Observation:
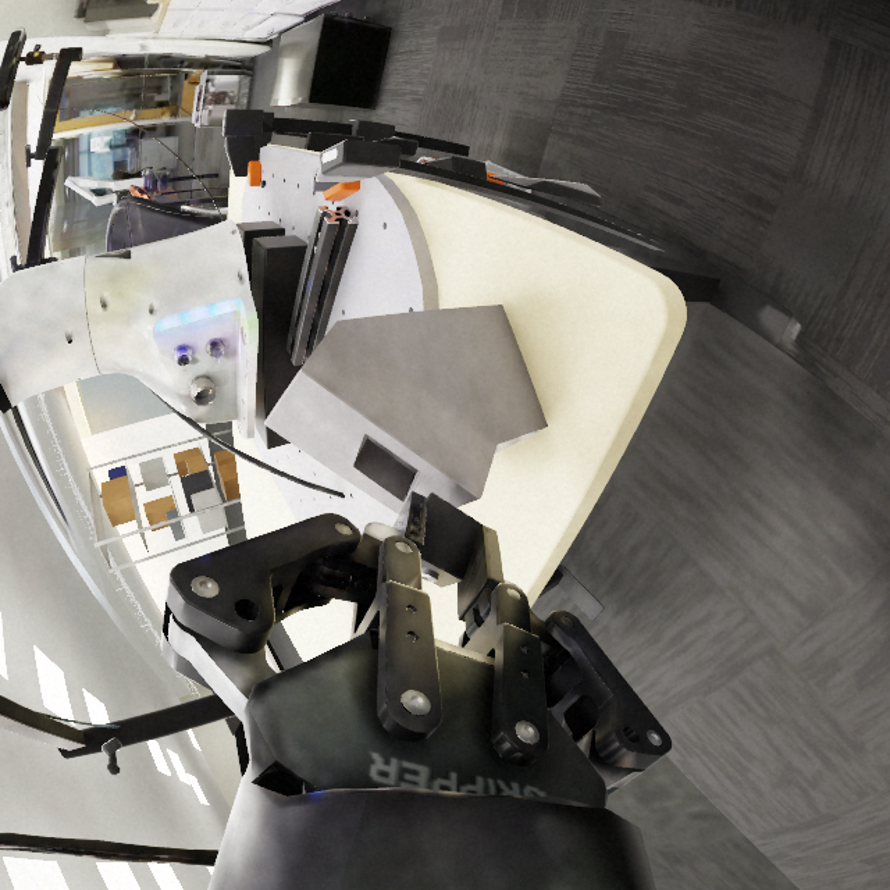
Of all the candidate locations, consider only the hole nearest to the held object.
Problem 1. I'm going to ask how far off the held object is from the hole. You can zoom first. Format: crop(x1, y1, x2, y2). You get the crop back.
crop(250, 330, 610, 690)
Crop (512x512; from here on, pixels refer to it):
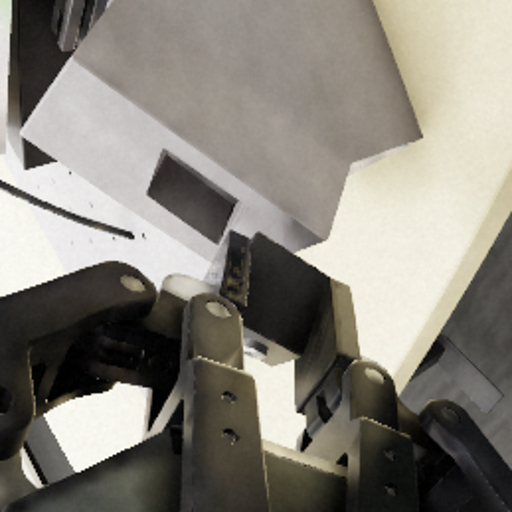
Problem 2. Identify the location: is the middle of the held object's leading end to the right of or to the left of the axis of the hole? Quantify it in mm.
right, 31 mm
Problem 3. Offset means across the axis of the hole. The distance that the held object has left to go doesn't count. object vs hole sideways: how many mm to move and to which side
31 mm, left
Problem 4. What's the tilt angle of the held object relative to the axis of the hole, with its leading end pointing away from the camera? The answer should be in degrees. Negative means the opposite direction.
-6
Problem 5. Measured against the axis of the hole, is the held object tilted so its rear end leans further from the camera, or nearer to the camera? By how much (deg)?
further, 6°
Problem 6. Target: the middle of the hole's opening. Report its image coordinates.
(192, 201)
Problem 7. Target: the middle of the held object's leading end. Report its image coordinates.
(280, 265)
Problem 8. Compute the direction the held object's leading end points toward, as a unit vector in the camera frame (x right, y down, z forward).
[0.32, -0.80, 0.50]
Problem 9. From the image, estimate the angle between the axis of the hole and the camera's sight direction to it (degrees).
60°
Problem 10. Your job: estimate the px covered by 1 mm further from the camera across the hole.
1.7
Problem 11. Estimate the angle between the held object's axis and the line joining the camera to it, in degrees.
68°
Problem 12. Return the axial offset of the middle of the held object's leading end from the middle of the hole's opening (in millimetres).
11 mm
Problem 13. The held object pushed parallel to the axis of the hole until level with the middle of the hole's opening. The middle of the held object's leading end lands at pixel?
(291, 234)
